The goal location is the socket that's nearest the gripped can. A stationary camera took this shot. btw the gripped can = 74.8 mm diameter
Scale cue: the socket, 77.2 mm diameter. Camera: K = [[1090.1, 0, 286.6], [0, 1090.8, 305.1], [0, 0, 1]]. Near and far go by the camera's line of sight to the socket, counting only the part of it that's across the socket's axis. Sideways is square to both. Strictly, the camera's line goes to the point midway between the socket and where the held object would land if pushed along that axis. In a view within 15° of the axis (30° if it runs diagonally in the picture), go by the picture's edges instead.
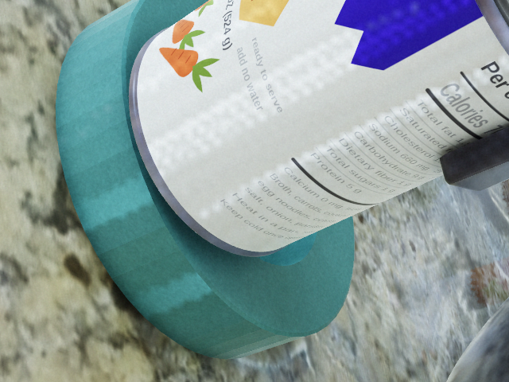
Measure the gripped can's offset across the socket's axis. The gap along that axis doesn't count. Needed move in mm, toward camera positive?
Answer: -30.2 mm
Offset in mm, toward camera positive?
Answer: 30.2 mm
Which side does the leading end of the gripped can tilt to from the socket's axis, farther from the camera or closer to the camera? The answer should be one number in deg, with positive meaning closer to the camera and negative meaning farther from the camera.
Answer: -7.2
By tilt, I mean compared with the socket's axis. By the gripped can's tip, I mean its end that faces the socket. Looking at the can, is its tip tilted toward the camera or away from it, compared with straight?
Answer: away
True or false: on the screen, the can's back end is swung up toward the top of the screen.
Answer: True
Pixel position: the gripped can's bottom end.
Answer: (223, 141)
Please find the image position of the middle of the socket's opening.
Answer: (253, 156)
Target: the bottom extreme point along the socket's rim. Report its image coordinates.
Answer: (301, 260)
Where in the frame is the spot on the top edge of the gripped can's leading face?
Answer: (167, 29)
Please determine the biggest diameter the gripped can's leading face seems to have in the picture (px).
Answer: 248 px
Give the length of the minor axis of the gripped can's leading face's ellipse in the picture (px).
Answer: 150 px
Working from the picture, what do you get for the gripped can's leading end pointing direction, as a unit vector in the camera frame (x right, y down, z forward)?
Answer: [-0.73, 0.29, 0.62]
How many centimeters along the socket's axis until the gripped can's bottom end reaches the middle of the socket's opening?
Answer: 0.98 cm
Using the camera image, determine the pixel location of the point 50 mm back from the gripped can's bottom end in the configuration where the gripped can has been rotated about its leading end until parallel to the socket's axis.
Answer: (361, 76)
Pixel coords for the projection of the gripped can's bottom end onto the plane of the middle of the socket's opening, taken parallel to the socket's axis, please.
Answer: (199, 152)
